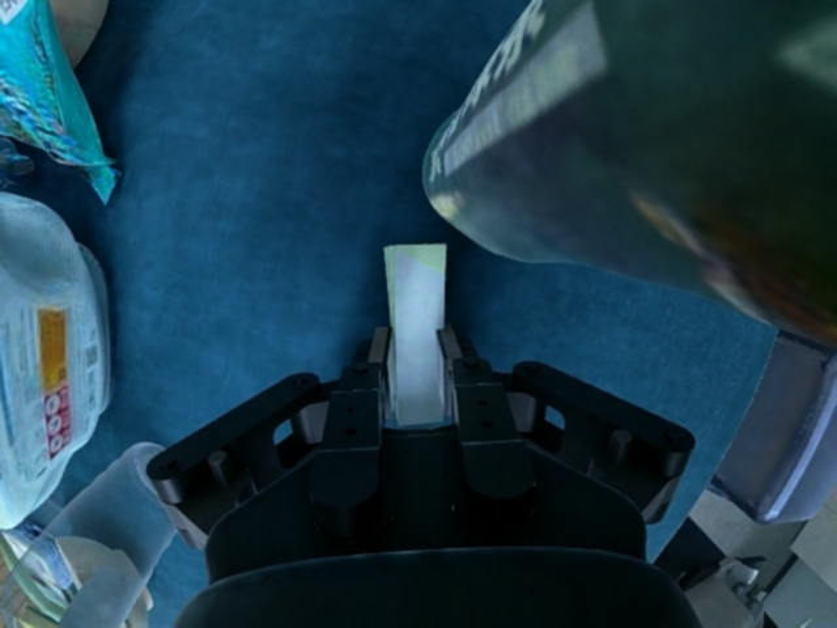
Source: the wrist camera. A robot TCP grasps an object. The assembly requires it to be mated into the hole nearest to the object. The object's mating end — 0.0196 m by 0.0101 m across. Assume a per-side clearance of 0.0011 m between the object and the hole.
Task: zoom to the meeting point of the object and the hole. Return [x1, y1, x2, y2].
[320, 270, 530, 480]
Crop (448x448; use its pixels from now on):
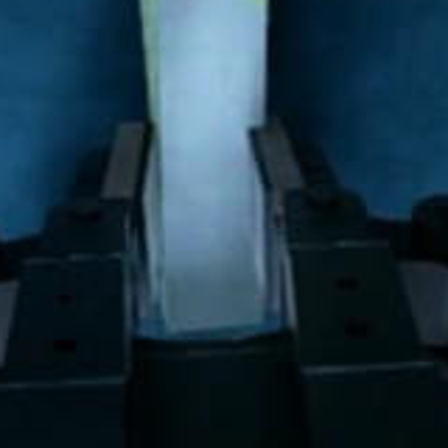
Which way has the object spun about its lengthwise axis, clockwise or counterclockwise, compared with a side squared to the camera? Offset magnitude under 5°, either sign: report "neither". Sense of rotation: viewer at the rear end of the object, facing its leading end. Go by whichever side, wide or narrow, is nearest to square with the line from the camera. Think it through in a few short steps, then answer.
Across its leading end, its midline runs from (164, 322) to (257, 315)
Square to the camera, that would run from (164, 319) to (258, 318)
So it's rolled about 8° counterclockwise
=> Counterclockwise
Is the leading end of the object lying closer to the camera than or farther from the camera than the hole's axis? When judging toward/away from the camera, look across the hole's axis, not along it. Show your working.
Leading end at (211, 319), hole at (209, 354)
Gap along the axis ≈ 4.0 mm
Pushed straight in, it lands at (211, 336)
Its miss has a component of 17.9 px farther from the camera
Scale that way ≈ 2.42 px/mm
Offset = 17.9 / 2.42 = 7.4 mm
=> Farther
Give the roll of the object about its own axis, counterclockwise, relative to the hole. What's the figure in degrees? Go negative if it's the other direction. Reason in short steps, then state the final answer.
Across its leading end, its midline runs from (164, 322) to (257, 315)
Matched to the hole, that would run from (164, 320) to (258, 317)
So it's rolled about 5° counterclockwise
=> 5
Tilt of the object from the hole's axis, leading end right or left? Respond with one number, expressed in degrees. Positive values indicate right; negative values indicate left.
1
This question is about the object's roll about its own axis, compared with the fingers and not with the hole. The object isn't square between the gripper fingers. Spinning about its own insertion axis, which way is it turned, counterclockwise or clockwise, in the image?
counterclockwise
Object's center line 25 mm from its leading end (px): (209, 205)
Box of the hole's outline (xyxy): [154, 337, 268, 371]
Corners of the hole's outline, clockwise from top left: (154, 340), (261, 337), (268, 367), (154, 371)
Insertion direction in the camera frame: [0.00, 0.98, 0.21]
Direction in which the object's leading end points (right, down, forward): [0.01, 0.98, 0.20]
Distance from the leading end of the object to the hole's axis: 7.4 mm
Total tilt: 1°
